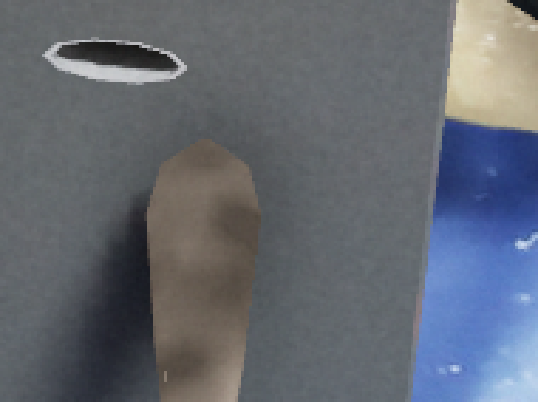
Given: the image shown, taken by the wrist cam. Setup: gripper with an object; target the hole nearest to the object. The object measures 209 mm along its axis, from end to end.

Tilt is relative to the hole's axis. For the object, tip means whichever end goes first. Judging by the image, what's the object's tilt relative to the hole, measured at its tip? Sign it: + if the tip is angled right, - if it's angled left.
-8°
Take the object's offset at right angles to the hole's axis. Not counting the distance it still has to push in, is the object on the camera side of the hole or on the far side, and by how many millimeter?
On the far side, 3.7 mm.
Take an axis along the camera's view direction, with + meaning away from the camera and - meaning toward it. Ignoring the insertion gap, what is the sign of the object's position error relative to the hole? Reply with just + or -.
+
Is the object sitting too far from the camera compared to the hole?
Yes
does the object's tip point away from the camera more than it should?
no
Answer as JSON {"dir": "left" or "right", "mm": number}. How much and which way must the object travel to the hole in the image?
{"dir": "left", "mm": 9.3}
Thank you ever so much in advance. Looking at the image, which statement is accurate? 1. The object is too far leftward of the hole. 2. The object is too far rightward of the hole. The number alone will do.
2
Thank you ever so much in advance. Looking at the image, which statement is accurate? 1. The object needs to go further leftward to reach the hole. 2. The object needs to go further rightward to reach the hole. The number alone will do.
1
